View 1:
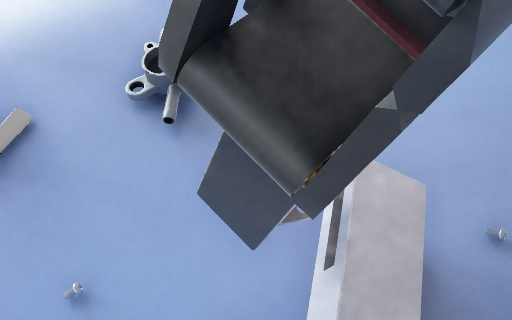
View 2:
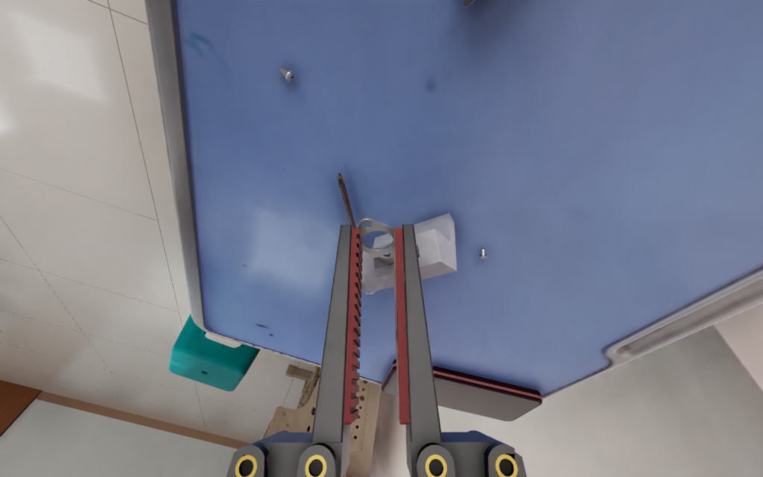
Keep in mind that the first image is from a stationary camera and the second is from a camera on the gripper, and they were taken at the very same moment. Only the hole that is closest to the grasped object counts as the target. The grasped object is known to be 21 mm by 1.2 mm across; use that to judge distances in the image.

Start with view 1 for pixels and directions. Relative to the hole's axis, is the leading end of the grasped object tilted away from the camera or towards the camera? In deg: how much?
Towards, 20 degrees

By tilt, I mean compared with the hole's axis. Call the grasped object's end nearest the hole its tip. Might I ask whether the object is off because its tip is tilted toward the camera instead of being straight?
Yes

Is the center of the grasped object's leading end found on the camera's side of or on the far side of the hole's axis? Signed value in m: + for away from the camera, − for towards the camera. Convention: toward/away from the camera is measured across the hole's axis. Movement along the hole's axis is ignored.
-0.001

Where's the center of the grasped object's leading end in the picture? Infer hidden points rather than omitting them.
[314, 213]

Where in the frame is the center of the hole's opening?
[334, 228]

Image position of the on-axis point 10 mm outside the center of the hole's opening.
[304, 215]

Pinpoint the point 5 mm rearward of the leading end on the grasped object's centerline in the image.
[297, 206]

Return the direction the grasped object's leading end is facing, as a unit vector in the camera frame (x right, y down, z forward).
[0.93, 0.34, -0.09]

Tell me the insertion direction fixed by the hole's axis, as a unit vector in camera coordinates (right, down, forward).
[0.89, 0.39, 0.25]

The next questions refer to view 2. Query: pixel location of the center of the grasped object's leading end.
[389, 257]

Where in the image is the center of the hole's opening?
[395, 257]

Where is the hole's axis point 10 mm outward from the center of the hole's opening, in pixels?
[386, 253]

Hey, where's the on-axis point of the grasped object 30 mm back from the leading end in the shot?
[363, 219]

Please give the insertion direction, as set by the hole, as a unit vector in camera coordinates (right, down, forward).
[0.49, 0.26, 0.83]

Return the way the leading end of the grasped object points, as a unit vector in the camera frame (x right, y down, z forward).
[0.38, 0.57, 0.73]

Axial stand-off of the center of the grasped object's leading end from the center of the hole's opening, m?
0.008 m

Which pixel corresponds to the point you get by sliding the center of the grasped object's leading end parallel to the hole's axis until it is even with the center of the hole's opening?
[397, 261]

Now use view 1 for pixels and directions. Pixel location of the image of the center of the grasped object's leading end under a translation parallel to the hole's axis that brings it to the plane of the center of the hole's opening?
[338, 223]

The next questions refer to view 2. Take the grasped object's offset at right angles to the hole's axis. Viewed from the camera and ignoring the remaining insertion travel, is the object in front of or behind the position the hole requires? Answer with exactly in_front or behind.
in_front

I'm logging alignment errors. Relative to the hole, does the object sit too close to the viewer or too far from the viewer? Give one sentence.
It sits too close to the viewer.
